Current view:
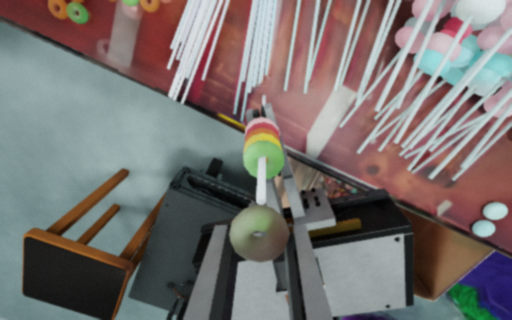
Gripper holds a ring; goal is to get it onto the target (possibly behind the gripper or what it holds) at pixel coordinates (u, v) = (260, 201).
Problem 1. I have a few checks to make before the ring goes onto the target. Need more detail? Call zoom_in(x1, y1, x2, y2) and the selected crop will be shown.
zoom_in(210, 160, 310, 260)
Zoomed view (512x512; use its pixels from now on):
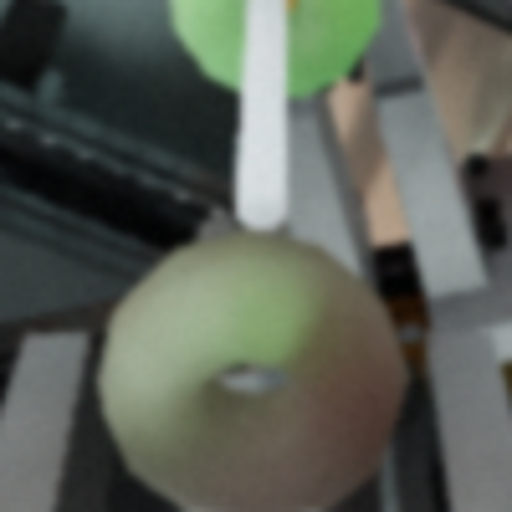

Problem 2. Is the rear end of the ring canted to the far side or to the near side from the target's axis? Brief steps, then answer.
Leading end at (254, 338)
10 mm back along its center line: (248, 452)
If it were straight, that would be at (247, 463)
The difference has a component of 10.5 px to the near side
At about 13.36 px/mm, that's 10.5 / 13.36 = 0.8 mm
Its rear end leans asin(0.8 / 10) = 5° that way, so its leading end points to the far side
So: Near side

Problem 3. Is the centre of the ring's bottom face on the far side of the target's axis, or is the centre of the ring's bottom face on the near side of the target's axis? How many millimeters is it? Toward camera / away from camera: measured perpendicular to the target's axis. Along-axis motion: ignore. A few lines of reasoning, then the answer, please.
Leading end at (254, 338), target at (259, 213)
Gap along the axis ≈ 2.3 mm
Pushed straight on, it lands at (255, 313)
Its miss has a component of 100.9 px to the far side
Scale that way ≈ 12.78 px/mm
Offset = 100.9 / 12.78 = 7.9 mm
So: Far side, 7.9 mm

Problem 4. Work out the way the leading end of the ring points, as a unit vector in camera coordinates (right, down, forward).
[0.05, -0.36, 0.93]
